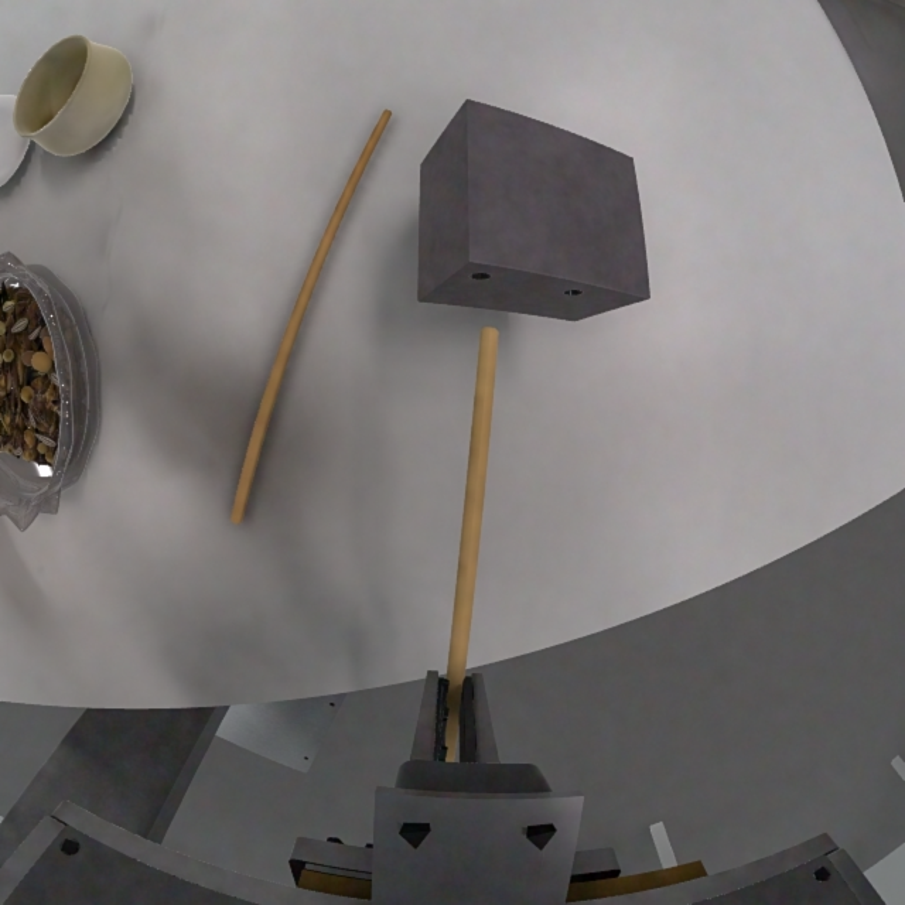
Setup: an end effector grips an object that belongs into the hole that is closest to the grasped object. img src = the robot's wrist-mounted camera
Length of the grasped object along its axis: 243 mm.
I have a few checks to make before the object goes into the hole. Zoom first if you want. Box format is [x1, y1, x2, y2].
[380, 240, 580, 440]
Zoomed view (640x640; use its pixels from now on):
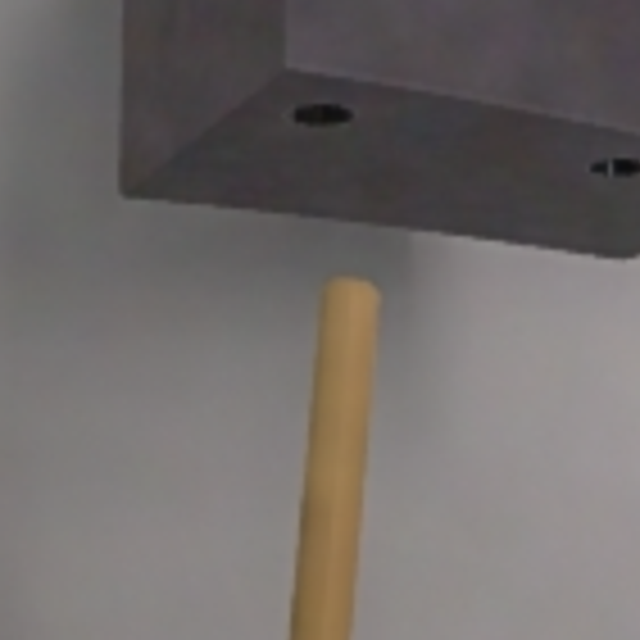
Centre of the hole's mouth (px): (321, 115)
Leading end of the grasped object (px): (351, 279)
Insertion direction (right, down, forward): [0.00, -1.00, -0.05]
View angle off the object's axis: 88°
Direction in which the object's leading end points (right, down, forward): [0.08, -0.97, -0.24]
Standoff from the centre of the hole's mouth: 16.8 mm
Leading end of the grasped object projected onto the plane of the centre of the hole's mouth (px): (348, 88)
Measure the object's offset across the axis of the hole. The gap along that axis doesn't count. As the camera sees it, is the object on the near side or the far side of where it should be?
the near side
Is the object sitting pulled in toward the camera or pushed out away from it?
Pulled in toward the camera, 7.0 mm.
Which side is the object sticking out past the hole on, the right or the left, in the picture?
right
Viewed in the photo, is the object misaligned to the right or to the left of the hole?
Right
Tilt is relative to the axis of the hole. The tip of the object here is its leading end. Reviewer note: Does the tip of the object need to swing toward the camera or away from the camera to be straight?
The tip needs to swing 11° away from the camera.
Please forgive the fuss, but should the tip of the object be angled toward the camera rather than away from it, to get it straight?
No
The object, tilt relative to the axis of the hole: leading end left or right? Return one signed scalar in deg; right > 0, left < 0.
+5
